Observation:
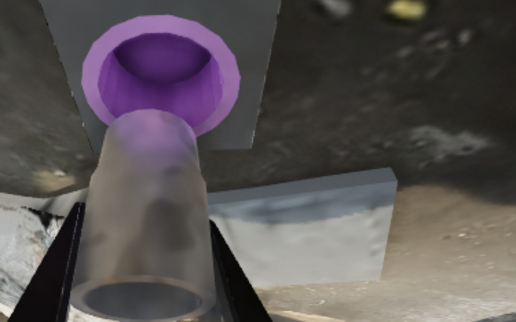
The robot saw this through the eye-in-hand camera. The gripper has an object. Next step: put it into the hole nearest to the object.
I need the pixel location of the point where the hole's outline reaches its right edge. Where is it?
[223, 94]
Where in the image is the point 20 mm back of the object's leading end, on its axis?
[147, 209]
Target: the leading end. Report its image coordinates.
[150, 143]
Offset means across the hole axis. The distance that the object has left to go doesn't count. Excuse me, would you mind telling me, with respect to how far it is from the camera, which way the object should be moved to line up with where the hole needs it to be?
Nearer the camera
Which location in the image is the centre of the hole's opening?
[160, 90]
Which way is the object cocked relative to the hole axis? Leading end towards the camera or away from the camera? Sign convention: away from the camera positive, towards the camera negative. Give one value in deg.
0.9
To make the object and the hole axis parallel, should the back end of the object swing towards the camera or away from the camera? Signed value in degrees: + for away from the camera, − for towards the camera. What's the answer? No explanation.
0.9
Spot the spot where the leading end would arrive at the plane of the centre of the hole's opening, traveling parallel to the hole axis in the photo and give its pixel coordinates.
[151, 125]
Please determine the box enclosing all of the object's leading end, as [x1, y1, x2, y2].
[105, 109, 196, 171]
